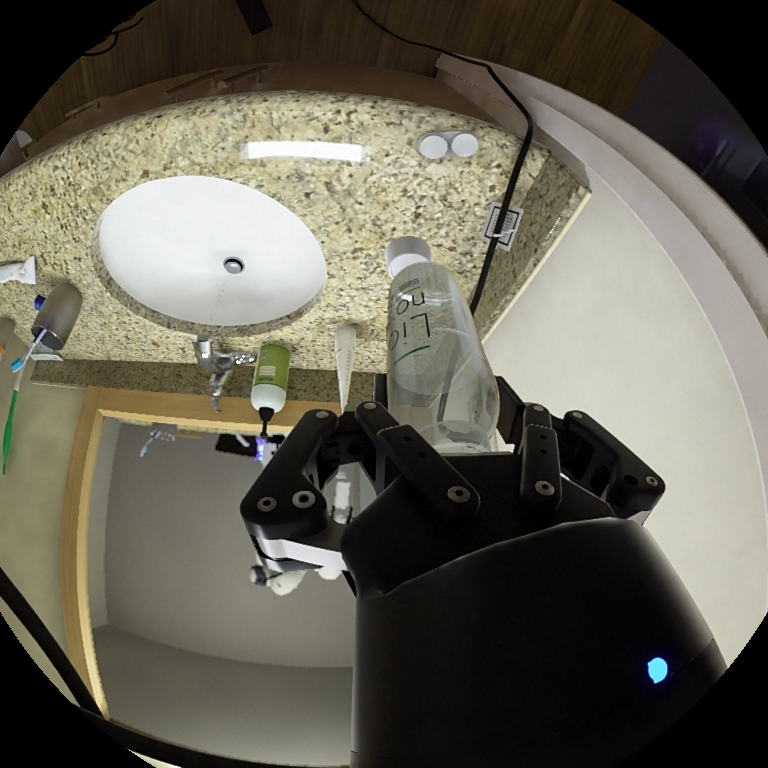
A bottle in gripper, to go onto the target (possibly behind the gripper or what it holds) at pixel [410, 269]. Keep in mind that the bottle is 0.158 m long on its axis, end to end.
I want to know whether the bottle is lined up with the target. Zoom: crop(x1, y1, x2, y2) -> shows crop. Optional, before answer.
crop(260, 110, 540, 390)
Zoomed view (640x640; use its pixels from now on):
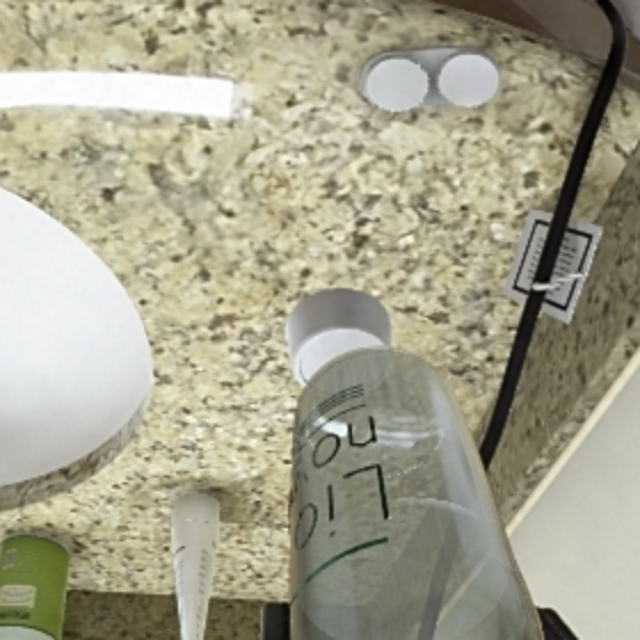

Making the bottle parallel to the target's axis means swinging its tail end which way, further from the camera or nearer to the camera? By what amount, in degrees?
15 deg further

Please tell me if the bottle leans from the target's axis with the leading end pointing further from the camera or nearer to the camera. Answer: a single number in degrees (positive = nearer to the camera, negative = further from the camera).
-15

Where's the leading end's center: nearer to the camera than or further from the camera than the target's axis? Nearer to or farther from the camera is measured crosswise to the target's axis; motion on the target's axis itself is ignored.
Further

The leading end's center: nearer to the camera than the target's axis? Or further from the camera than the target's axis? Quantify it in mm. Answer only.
16.4 mm further

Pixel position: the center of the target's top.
(343, 365)

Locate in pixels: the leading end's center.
(376, 415)

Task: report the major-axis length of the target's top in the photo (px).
100

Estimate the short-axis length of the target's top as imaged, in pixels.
71

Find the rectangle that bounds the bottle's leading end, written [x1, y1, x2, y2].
[296, 344, 455, 478]

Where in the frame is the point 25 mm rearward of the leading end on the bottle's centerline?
(384, 457)

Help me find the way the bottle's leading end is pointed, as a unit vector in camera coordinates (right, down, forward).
[0.01, -0.75, 0.66]

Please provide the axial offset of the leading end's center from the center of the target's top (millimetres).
9.4

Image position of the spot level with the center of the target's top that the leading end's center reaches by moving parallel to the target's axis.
(373, 396)

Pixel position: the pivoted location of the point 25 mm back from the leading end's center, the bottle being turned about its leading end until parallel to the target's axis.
(385, 472)
